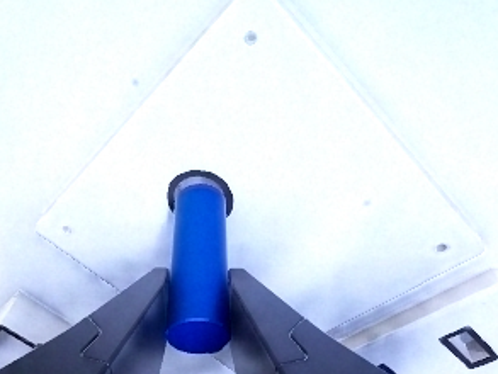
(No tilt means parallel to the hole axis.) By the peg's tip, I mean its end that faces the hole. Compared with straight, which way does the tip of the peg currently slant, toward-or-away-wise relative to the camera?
Toward the camera
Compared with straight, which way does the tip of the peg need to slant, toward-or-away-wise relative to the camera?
Away from the camera
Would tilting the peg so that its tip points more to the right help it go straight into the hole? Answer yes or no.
yes
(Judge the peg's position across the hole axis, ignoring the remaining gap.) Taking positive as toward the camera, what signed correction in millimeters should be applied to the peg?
-2.2 mm
